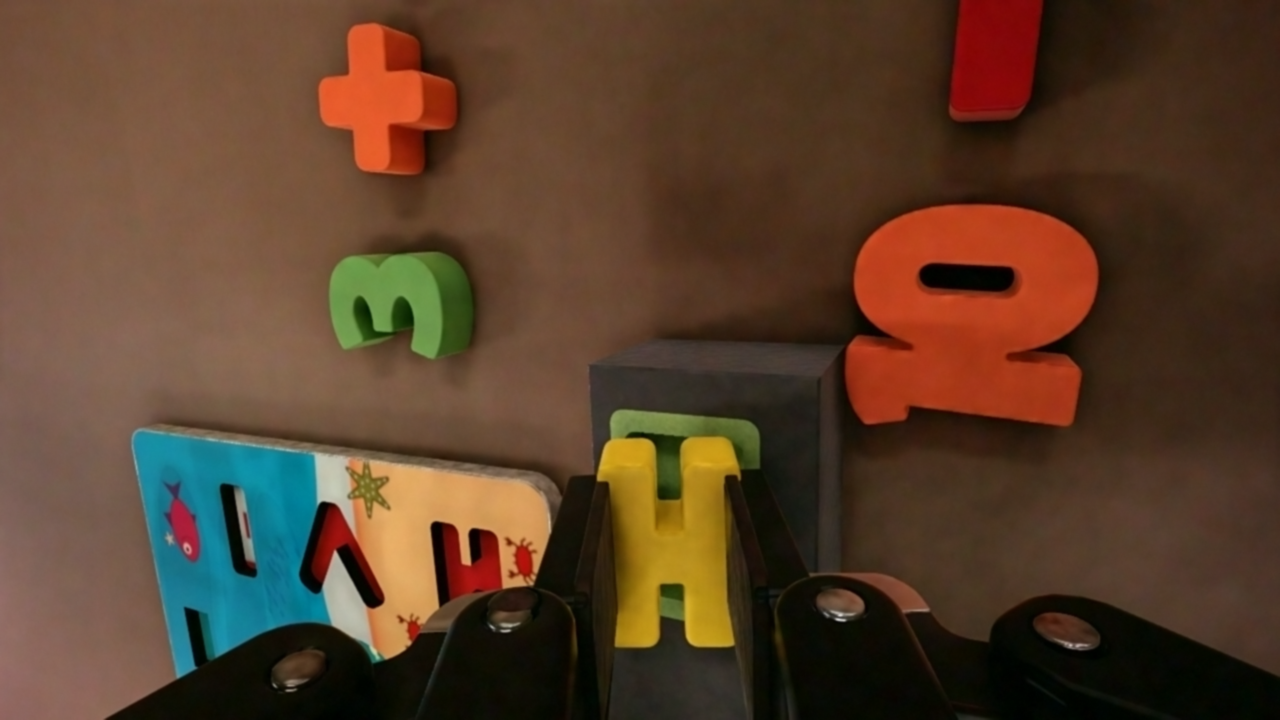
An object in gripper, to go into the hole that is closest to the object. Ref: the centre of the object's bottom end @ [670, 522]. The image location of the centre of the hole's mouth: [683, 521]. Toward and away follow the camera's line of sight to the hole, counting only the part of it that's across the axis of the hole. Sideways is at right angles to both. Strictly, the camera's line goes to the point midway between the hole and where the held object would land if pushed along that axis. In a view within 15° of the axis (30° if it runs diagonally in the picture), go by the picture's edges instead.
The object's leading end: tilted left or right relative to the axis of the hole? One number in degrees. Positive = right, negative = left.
-18

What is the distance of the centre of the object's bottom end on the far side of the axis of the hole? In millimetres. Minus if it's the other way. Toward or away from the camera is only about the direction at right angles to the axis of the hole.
-2

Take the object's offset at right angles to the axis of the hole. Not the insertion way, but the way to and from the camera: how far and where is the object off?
2 mm too close to the camera

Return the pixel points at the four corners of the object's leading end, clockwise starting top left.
[603, 438], [732, 435], [733, 603], [611, 604]

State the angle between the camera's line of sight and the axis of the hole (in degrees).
32

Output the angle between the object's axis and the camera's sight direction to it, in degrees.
26

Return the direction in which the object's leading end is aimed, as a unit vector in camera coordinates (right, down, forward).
[0.03, -0.21, 0.98]

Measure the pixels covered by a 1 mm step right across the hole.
5.5
